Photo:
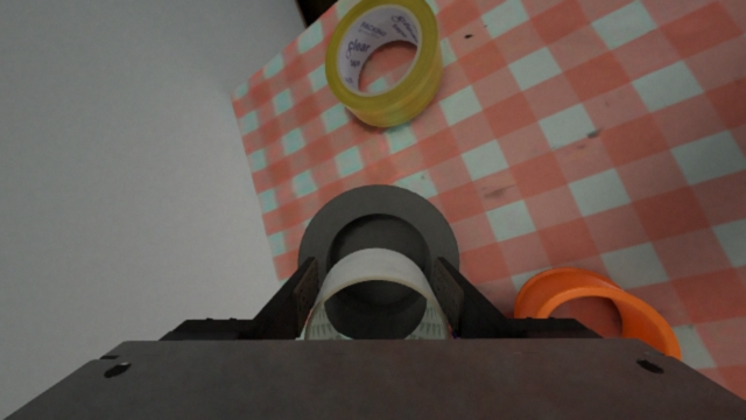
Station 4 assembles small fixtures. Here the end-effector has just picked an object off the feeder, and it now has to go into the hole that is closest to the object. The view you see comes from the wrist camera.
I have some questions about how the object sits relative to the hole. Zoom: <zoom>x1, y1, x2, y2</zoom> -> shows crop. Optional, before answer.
<zoom>280, 160, 530, 410</zoom>
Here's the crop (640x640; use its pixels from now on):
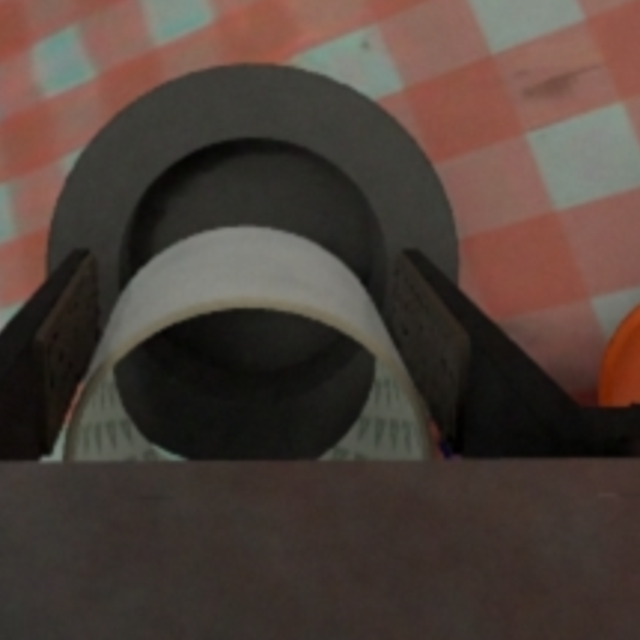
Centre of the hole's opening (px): (253, 272)
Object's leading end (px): (244, 361)
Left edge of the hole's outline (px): (118, 280)
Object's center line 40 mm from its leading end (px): (248, 458)
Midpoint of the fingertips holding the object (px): (246, 298)
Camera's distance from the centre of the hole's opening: 19.8 cm
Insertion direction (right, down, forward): [-0.01, -0.08, 1.00]
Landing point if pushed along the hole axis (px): (243, 337)

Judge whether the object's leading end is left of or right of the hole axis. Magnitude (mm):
Left, 4.1 mm

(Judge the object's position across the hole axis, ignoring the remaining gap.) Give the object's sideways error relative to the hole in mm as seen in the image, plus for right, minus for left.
-4.1 mm

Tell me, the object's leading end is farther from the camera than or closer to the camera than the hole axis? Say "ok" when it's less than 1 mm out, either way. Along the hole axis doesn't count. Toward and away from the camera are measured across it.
Farther

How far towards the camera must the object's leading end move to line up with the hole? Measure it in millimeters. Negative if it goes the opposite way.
+20.4

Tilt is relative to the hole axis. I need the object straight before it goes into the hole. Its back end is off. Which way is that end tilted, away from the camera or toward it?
Away from the camera.

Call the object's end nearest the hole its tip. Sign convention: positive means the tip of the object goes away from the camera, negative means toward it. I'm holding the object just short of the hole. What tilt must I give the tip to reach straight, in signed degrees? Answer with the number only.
5
